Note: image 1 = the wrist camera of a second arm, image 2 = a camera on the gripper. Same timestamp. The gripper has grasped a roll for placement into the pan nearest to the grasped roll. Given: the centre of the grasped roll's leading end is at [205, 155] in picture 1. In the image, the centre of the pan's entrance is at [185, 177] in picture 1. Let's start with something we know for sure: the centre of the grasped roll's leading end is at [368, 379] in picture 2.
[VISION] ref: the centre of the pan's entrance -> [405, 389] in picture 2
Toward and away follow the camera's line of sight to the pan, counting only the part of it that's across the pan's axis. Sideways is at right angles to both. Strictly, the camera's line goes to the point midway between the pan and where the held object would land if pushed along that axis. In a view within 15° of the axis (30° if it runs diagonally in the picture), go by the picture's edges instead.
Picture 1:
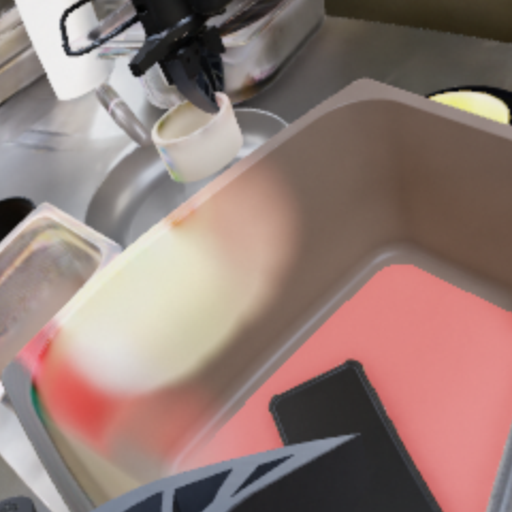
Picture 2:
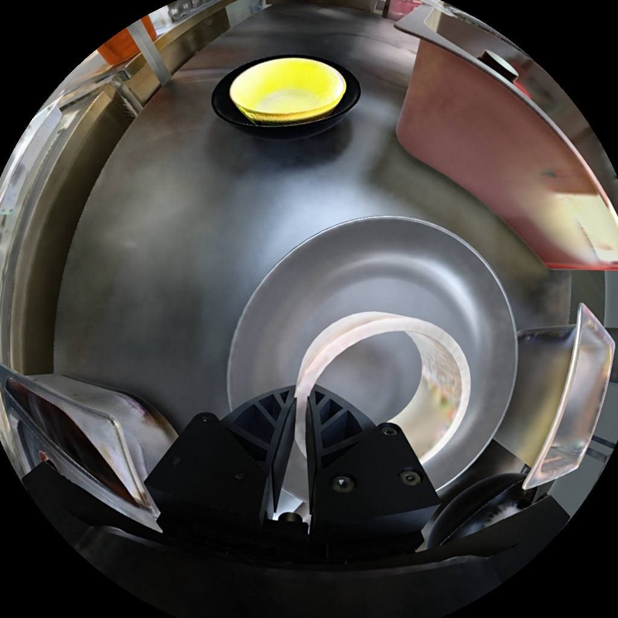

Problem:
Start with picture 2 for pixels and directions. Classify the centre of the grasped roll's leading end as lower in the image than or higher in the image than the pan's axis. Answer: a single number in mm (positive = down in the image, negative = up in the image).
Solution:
-11.2

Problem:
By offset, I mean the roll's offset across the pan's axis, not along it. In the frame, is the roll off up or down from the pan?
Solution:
up

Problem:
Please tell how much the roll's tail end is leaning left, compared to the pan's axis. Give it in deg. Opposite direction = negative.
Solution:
+1

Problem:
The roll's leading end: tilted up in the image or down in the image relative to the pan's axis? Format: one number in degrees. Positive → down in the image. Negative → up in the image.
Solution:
-3

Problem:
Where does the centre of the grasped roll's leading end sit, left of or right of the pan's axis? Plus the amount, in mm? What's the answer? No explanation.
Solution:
30.1 mm left

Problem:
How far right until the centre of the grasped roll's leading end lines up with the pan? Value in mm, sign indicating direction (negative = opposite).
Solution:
+30.1
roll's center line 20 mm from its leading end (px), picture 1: [198, 139]
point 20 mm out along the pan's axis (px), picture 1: [178, 161]
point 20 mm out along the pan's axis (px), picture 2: [418, 399]
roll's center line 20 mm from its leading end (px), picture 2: [376, 391]
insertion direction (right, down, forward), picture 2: [-0.01, 0.02, 1.00]
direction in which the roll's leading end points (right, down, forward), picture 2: [0.00, -0.03, 1.00]
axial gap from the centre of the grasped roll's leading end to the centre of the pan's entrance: 5.1 mm
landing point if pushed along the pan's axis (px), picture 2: [366, 377]
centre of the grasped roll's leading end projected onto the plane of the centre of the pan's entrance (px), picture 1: [207, 159]
